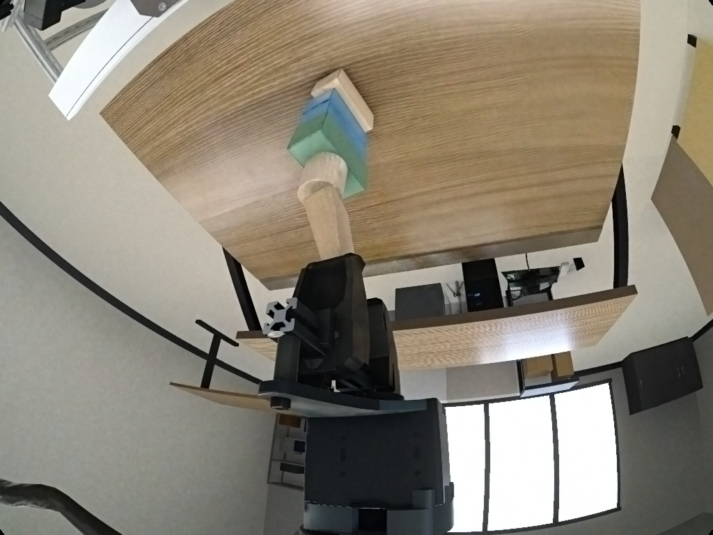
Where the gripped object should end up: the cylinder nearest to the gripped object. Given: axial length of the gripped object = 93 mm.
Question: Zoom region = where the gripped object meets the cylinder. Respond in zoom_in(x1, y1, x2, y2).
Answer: zoom_in(270, 160, 400, 290)
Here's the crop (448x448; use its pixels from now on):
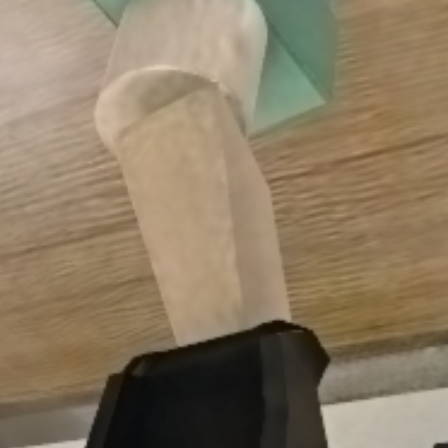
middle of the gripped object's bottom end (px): x=196, y=157
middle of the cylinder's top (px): x=170, y=128
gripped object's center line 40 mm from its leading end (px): x=236, y=309
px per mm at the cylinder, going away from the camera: 3.9
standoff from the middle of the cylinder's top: 7.3 mm
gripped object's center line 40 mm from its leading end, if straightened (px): x=161, y=334
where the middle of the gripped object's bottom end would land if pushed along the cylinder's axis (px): x=202, y=130
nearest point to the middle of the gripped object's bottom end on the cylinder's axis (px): x=164, y=154
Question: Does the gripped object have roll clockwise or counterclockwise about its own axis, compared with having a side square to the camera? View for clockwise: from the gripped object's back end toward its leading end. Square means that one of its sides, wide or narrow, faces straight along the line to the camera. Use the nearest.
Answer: counterclockwise
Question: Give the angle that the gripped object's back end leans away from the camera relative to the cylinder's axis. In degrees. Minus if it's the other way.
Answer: -11.3
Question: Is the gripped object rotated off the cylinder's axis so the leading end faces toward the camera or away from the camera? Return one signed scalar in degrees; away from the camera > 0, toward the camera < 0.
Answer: 11.3
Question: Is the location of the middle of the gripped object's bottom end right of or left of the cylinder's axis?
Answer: right
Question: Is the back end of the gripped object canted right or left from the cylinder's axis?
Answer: right
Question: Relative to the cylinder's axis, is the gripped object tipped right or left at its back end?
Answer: right
